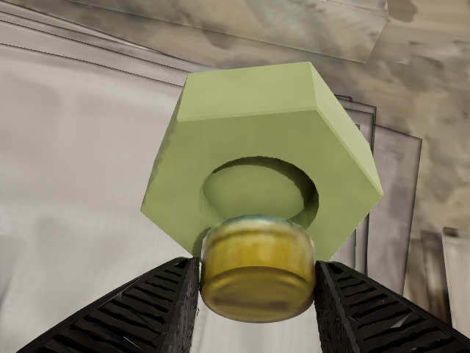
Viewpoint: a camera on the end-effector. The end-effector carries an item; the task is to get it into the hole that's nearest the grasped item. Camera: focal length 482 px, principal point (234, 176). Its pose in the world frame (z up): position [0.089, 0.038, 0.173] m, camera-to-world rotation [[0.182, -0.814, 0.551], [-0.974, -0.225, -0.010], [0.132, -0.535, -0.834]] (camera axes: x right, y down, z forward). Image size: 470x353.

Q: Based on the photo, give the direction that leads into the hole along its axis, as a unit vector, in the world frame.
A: [0.95, 0.09, -0.30]
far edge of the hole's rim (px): (257, 246)

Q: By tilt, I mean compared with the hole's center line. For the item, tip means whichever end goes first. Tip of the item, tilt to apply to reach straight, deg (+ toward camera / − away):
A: -8°

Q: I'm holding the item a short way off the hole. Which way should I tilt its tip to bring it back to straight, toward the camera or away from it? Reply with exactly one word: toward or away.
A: away

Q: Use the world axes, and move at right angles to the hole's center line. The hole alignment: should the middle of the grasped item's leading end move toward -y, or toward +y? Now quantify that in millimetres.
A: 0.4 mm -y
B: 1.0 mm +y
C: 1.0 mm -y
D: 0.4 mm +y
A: B

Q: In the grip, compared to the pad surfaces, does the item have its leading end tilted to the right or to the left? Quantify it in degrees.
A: 0°
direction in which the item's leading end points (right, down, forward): [0.03, -0.73, 0.69]
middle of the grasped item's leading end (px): (257, 249)

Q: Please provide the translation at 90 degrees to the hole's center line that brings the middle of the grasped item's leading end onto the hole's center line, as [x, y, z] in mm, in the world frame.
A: [1.3, 1.0, 4.3]
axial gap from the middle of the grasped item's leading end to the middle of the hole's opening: 11.7 mm

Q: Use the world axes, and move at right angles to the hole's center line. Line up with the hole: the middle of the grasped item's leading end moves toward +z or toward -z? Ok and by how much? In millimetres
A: +z, 4.3 mm
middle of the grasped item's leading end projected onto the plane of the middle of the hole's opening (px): (258, 217)
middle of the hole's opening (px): (258, 204)

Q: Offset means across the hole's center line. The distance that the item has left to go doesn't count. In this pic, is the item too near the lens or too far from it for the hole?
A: Too far

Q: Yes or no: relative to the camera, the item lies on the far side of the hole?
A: Yes
